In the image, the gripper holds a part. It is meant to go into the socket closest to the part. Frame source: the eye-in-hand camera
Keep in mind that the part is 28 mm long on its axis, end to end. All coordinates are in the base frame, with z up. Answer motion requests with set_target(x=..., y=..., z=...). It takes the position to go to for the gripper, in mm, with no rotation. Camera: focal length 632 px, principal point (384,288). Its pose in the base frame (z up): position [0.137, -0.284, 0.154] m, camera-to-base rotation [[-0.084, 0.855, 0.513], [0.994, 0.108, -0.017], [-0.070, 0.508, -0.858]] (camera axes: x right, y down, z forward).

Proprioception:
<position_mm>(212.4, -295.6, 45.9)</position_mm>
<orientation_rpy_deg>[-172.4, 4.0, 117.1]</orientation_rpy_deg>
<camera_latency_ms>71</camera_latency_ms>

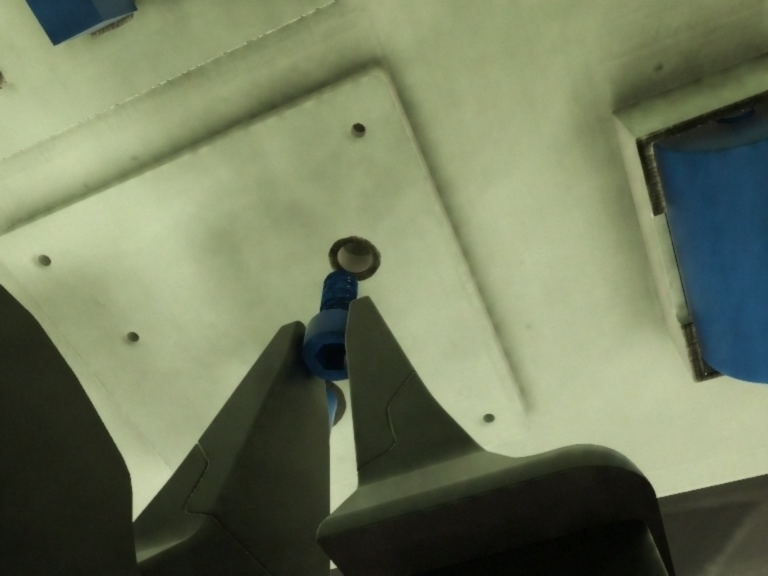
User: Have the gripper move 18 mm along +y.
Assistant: set_target(x=212.4, y=-277.6, z=45.9)

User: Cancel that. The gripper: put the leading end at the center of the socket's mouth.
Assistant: set_target(x=212.5, y=-293.8, z=32.9)
